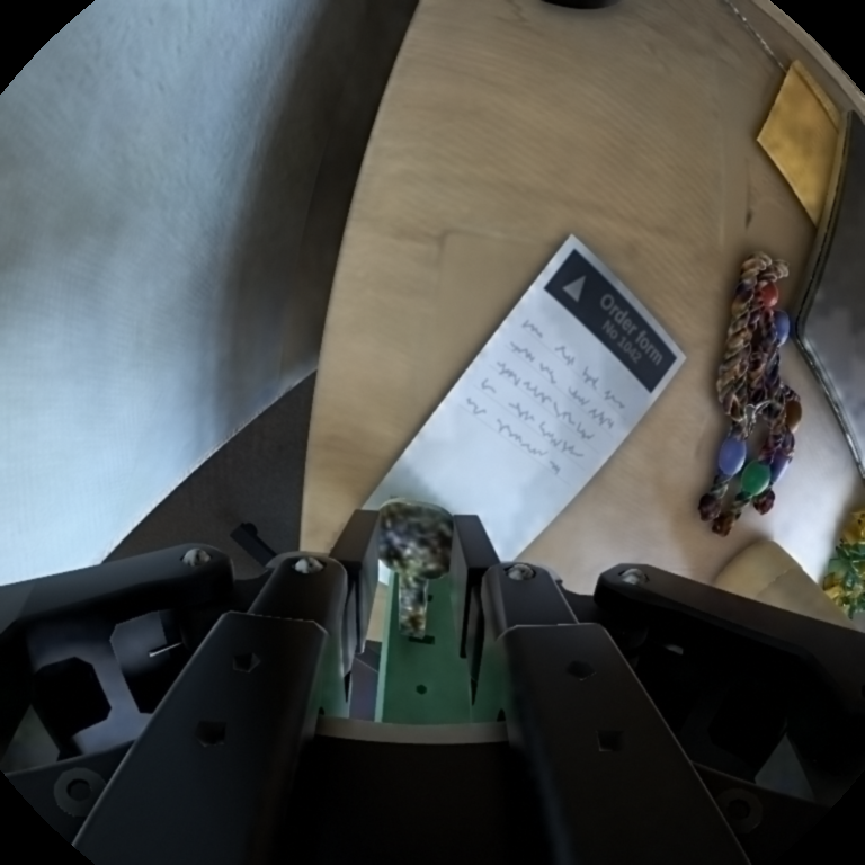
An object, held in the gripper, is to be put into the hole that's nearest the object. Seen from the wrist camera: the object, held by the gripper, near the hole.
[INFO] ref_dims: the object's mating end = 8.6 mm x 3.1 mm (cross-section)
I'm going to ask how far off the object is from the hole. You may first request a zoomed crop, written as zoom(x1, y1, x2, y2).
zoom(340, 540, 460, 660)
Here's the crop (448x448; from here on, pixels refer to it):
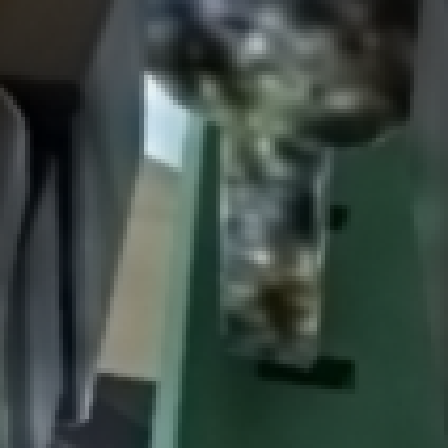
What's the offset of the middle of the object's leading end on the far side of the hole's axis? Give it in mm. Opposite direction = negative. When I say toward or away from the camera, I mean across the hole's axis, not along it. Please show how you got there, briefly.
Leading end at [270, 348], hole at [305, 369]
Gap along the axis ≈ 2.7 mm
Pushed straight in, it lands at [263, 364]
Its miss has a component of 9.6 px to the near side
Scale that way ≈ 7.93 px/mm
Offset = 9.6 / 7.93 = 1.2 mm
=> -1.2
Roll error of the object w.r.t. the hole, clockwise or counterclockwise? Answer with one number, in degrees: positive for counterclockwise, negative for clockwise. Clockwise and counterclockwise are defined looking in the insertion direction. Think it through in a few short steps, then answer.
Across its leading end, its midline runs from [225, 337] to [315, 358]
Matched to the hole, that would run from [223, 346] to [316, 349]
So it's rolled about 15° clockwise
=> -15
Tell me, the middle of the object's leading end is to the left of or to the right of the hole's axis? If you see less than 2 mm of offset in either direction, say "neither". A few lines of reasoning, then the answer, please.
Leading end at [270, 348], hole at [305, 369]
Gap along the axis ≈ 2.7 mm
Pushed straight in, it lands at [263, 364]
Its miss has a component of 40.8 px left
Scale that way ≈ 10.77 px/mm
Offset = 40.8 / 10.77 = 3.8 mm
=> left
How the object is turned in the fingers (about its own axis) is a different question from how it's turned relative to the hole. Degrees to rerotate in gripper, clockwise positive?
-14°
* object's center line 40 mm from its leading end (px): [283, 16]
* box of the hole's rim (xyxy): [255, 346, 355, 392]
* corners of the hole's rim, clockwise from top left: [256, 346], [354, 360], [355, 392], [255, 378]
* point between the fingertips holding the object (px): [278, 30]
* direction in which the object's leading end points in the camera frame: [-0.06, 0.93, 0.35]
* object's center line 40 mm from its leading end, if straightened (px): [385, 29]
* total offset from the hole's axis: 4.0 mm
